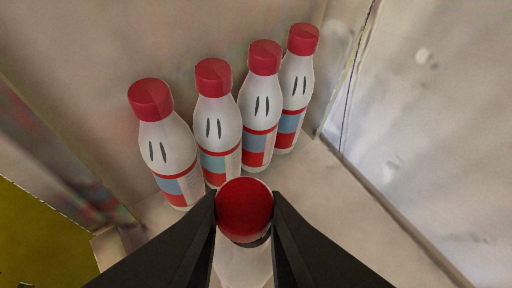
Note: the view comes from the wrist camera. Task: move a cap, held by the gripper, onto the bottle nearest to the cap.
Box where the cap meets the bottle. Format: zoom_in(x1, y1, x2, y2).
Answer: zoom_in(180, 150, 300, 270)
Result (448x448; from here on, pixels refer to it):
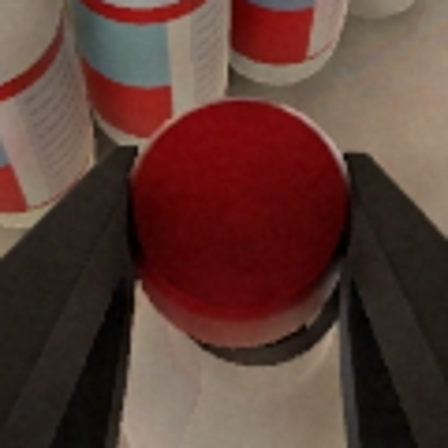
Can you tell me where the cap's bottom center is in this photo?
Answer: [238, 235]
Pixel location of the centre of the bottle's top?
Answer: [257, 271]
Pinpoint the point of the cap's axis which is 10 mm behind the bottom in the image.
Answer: [239, 211]
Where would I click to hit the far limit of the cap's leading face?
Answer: [249, 134]
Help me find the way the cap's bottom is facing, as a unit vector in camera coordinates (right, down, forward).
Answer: [-0.05, 0.49, 0.87]
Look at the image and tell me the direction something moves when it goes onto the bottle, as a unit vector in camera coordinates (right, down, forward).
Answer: [-0.06, 0.57, 0.82]
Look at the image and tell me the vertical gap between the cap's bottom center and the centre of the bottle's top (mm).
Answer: 2 mm
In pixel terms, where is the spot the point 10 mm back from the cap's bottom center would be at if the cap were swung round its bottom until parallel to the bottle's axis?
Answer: [241, 203]
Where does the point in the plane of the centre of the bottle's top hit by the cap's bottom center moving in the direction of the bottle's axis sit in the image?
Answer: [238, 240]
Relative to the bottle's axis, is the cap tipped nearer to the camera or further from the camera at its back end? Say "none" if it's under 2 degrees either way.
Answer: Nearer
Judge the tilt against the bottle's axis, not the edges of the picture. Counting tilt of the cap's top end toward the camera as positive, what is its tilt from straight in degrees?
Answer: 5.1°
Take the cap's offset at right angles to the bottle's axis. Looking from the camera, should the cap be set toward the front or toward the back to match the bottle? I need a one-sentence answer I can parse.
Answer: It should be set toward the front.
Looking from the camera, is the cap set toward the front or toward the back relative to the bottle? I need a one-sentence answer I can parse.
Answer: It is set toward the back.
